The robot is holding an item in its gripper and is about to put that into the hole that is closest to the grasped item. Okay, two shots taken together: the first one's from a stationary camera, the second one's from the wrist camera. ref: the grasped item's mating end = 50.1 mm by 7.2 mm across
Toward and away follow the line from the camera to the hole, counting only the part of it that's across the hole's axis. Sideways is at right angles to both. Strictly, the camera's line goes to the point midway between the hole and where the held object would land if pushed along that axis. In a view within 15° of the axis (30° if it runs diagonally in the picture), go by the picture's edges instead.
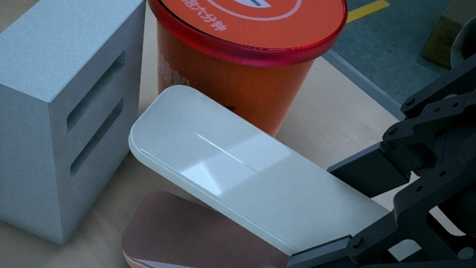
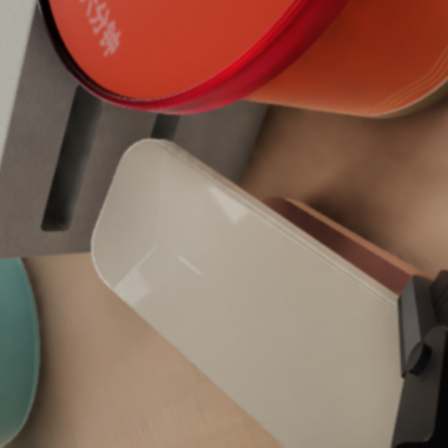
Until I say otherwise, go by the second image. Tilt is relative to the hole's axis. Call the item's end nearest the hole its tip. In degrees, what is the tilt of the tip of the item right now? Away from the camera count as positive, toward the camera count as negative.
-11°

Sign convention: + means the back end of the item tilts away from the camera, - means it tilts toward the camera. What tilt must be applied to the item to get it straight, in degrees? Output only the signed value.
-11
